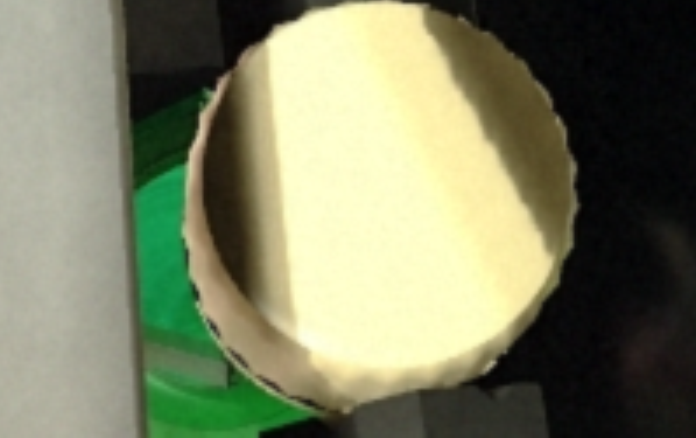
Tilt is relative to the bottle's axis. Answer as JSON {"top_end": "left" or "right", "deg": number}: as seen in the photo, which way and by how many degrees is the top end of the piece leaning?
{"top_end": "right", "deg": 2}

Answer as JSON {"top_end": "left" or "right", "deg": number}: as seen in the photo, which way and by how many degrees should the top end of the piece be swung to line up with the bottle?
{"top_end": "left", "deg": 2}

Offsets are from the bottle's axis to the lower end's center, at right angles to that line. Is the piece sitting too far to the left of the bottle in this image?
No

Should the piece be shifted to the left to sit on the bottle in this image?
Yes

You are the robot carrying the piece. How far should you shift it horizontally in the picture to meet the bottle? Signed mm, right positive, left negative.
-13.1 mm

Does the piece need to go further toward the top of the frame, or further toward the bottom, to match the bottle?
Further toward the top

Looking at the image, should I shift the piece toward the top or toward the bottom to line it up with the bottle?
Shift it toward the top of the image.
